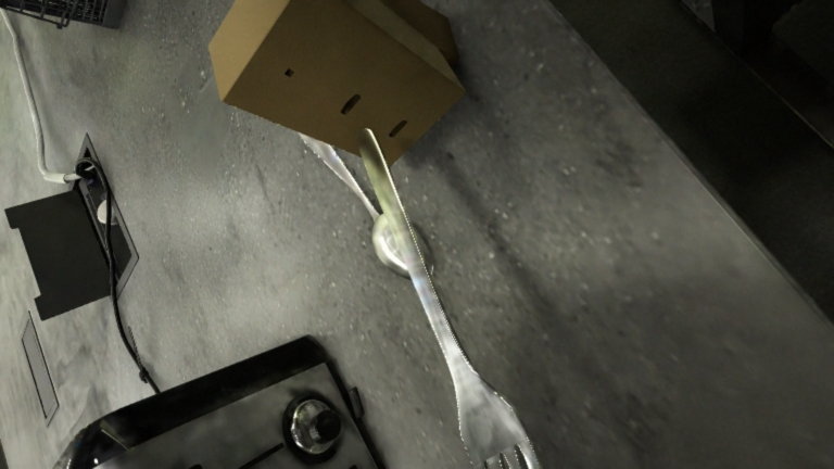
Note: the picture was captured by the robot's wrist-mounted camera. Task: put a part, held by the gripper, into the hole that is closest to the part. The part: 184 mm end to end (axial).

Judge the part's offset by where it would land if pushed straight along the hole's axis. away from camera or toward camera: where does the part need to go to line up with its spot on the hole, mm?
toward camera, 4.4 mm
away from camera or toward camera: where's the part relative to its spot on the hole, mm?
away from camera, 4.4 mm
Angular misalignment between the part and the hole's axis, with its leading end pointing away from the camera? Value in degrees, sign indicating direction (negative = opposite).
+7
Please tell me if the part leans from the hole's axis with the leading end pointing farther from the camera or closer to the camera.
farther
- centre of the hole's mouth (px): [350, 104]
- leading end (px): [362, 132]
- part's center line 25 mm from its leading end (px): [376, 165]
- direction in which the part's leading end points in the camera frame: [-0.33, -0.74, 0.58]
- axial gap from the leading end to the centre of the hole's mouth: 15.4 mm
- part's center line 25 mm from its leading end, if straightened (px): [378, 170]
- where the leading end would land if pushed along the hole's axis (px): [352, 110]
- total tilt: 7°
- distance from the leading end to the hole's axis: 4.4 mm
